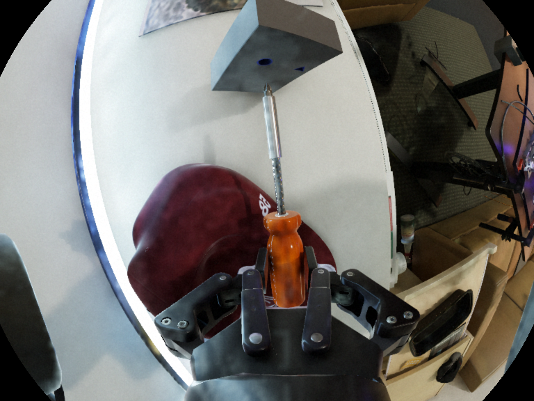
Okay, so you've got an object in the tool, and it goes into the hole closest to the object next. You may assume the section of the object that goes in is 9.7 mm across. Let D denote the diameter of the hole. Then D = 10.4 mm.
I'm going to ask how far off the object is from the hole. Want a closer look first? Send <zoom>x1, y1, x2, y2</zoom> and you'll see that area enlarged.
<zoom>220, 20, 320, 120</zoom>
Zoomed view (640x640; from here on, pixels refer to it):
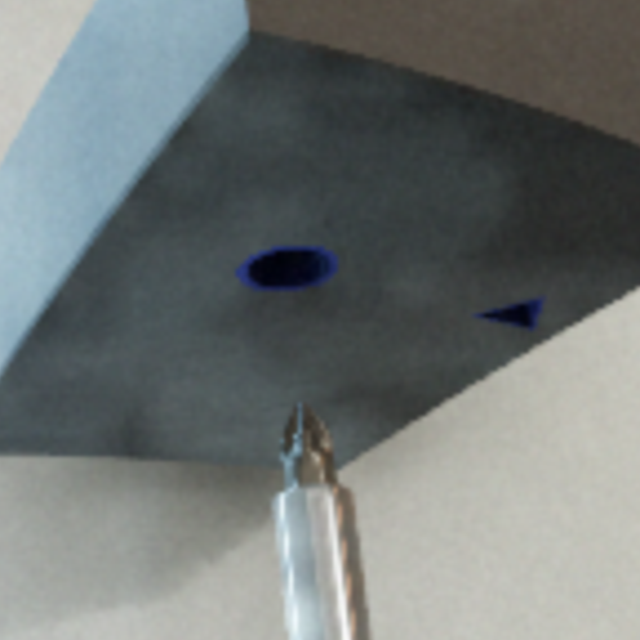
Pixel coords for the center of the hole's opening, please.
(288, 269)
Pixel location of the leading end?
(301, 404)
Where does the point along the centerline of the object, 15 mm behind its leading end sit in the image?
(315, 516)
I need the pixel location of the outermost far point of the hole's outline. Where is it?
(291, 287)
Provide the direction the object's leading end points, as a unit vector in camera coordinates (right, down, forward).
[-0.11, -0.98, -0.18]
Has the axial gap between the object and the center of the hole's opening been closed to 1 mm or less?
no
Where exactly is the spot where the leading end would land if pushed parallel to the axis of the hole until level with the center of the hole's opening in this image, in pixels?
(286, 278)
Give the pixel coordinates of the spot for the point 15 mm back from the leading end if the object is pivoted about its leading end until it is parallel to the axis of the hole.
(313, 516)
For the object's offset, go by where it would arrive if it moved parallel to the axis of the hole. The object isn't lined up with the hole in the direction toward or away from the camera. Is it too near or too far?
Too far
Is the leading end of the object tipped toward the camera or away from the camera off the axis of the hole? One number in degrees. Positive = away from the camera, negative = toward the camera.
-0.6
